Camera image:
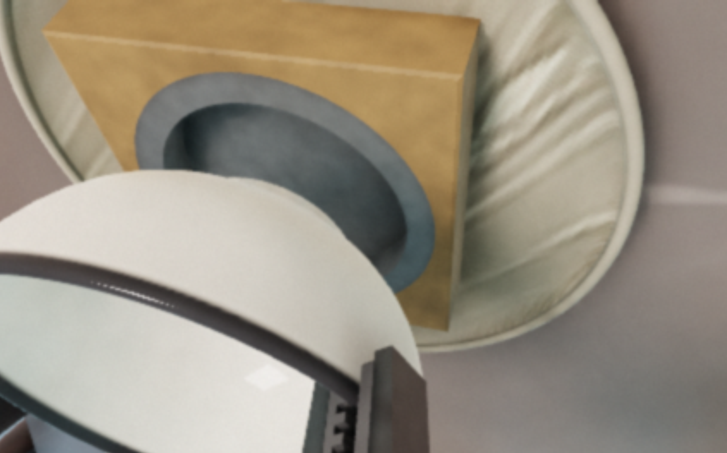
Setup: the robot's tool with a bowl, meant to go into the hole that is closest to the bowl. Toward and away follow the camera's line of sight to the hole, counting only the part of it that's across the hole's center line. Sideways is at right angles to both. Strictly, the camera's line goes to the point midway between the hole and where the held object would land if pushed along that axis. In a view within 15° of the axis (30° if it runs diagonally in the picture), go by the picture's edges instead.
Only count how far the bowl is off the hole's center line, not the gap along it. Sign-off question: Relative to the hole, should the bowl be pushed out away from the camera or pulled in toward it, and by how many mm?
Out away from the camera, 13.0 mm

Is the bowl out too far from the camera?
No
